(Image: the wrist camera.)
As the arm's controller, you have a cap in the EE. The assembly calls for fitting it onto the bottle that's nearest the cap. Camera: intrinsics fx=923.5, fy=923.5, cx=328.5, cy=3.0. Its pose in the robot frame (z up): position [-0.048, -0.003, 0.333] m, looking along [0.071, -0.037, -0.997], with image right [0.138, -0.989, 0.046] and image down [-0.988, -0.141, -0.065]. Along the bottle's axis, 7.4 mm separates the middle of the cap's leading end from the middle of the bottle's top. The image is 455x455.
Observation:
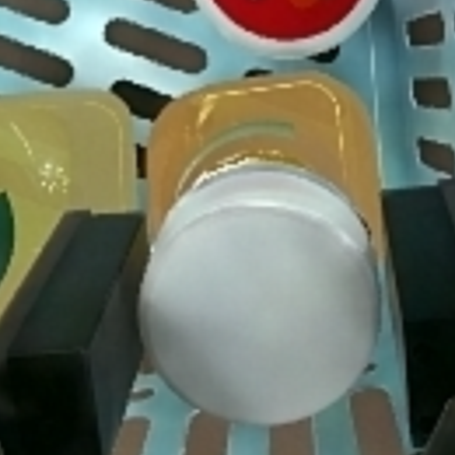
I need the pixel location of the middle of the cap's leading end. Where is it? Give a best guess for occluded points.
(265, 269)
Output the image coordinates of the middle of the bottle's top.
(258, 250)
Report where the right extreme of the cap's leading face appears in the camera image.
(377, 269)
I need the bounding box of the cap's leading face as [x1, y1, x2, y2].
[152, 162, 376, 371]
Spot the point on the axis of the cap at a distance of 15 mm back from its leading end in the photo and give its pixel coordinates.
(260, 312)
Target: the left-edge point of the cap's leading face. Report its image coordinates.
(152, 269)
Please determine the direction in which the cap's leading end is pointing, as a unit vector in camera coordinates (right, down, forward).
[-0.02, -0.17, 0.98]
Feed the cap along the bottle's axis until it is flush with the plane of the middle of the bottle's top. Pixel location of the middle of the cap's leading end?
(265, 260)
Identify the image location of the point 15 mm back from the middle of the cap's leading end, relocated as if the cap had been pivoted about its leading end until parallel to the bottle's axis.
(262, 290)
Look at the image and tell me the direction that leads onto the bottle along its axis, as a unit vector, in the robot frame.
[0.00, 0.00, -1.00]
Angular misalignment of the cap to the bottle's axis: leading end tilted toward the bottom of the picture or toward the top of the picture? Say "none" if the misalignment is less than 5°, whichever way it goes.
Up
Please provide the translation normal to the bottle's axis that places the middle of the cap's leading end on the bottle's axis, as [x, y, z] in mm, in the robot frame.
[1.6, 1.6, 0.0]
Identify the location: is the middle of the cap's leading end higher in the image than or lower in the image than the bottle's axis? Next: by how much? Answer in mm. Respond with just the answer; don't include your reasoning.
Lower, 1.8 mm
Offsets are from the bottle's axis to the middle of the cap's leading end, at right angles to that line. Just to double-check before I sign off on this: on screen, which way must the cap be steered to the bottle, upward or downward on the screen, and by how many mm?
Upward, 1.8 mm
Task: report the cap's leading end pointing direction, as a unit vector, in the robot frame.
[0.24, 0.01, -0.97]
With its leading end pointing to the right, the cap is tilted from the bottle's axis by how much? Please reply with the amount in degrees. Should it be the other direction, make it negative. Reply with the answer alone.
1
